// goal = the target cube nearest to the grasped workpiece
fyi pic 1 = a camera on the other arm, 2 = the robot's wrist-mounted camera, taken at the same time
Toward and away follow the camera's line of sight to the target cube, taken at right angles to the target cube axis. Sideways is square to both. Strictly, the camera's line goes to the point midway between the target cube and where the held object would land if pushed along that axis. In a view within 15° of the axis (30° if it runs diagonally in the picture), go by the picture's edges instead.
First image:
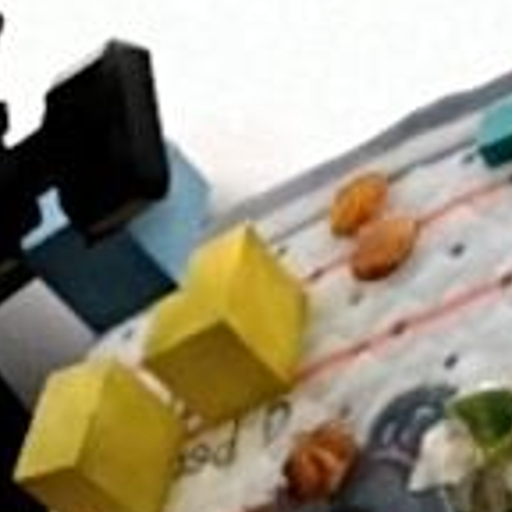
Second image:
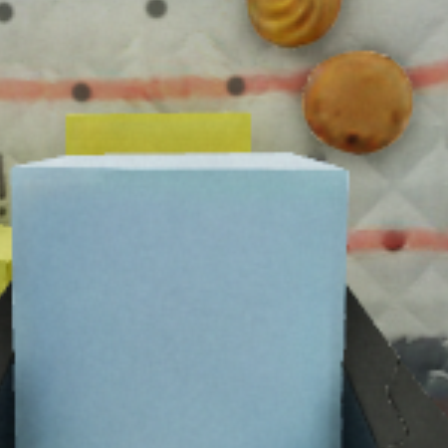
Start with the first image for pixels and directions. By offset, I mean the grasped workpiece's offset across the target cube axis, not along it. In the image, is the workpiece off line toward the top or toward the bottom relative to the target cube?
Toward the bottom
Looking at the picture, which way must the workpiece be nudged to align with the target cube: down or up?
Up
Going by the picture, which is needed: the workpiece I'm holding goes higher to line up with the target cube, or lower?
higher
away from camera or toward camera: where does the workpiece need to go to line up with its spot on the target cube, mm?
away from camera, 15 mm
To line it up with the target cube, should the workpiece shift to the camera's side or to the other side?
the other side
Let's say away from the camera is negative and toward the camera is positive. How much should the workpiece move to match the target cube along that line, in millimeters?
-15 mm
